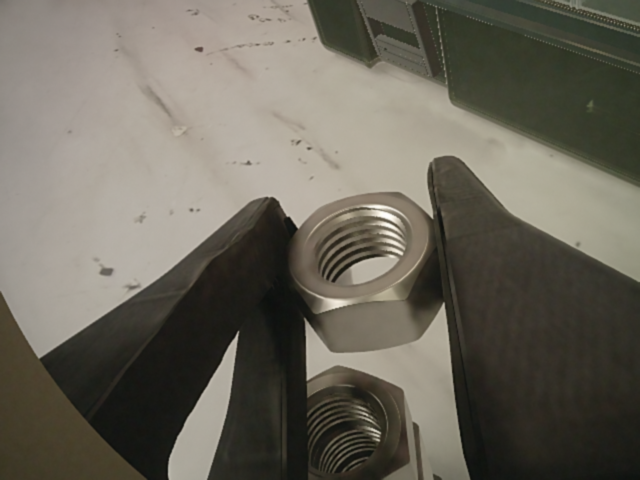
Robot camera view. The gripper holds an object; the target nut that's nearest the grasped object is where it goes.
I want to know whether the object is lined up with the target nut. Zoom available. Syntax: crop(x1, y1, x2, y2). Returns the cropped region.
crop(190, 110, 560, 480)
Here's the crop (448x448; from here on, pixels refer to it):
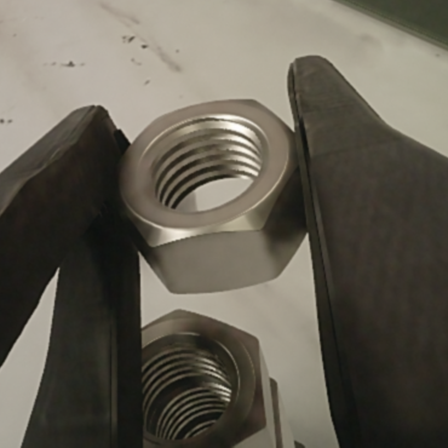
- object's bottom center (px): (224, 222)
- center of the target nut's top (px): (176, 384)
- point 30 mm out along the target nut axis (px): (116, 262)
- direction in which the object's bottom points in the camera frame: [0.28, 0.69, 0.67]

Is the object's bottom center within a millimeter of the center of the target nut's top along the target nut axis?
no
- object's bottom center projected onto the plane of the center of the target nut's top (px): (245, 288)

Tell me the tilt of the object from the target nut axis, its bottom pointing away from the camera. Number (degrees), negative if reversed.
-4

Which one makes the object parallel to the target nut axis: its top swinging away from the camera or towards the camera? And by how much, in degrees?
towards, 4°

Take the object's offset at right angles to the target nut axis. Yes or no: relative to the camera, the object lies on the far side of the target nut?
Yes

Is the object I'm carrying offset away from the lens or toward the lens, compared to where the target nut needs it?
It's offset away from the lens.

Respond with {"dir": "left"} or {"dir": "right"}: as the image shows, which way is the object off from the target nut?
{"dir": "right"}

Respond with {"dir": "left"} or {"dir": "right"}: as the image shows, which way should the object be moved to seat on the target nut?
{"dir": "left"}
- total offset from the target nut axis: 17.7 mm
